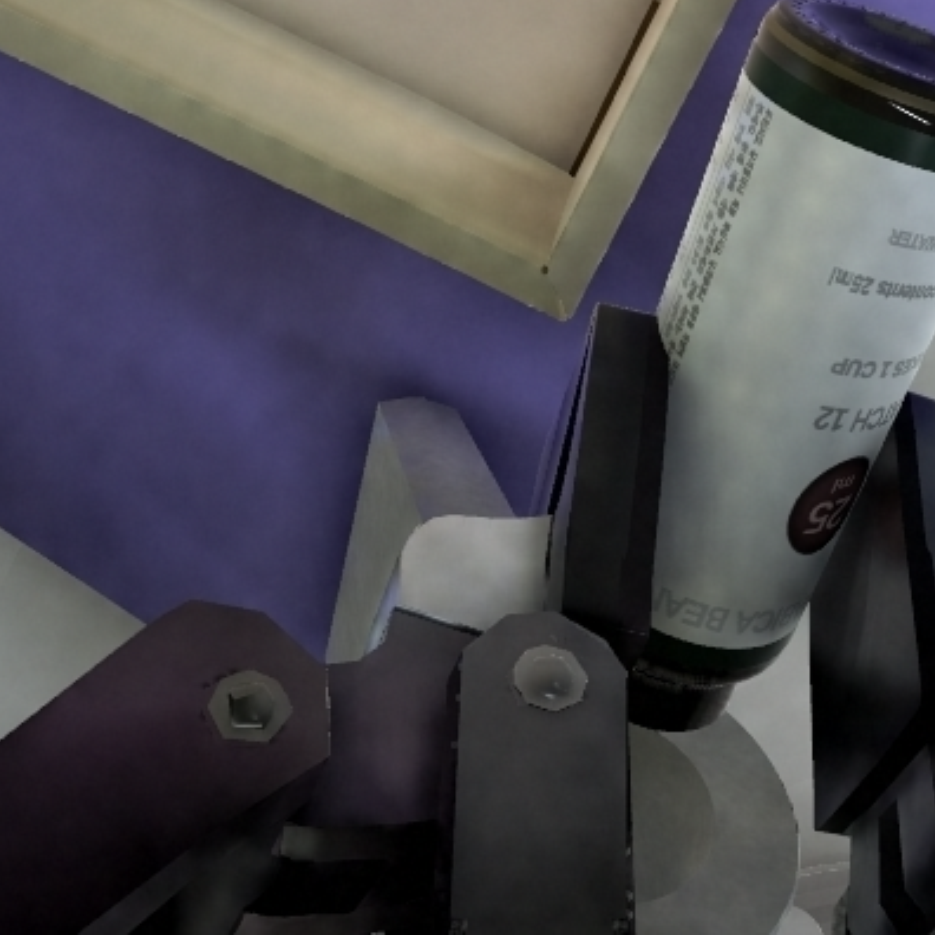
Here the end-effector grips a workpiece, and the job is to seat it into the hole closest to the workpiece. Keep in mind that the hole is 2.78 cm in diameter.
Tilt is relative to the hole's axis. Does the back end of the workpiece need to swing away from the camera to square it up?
No
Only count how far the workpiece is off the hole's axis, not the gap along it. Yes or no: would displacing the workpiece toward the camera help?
No
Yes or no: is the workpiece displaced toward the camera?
Yes
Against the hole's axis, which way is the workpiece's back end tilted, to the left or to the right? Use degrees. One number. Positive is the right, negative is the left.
1.3
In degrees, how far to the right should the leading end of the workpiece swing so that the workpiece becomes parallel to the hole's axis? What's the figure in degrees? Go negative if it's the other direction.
1.3
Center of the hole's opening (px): [601, 799]
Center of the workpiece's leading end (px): [650, 667]
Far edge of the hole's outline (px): [632, 719]
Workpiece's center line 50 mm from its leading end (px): [819, 256]
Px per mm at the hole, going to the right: 8.6
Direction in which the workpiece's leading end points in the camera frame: [-0.32, 0.84, 0.45]
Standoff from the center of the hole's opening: 24.0 mm
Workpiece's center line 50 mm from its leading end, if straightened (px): [803, 262]
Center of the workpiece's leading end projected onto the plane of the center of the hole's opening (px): [594, 816]
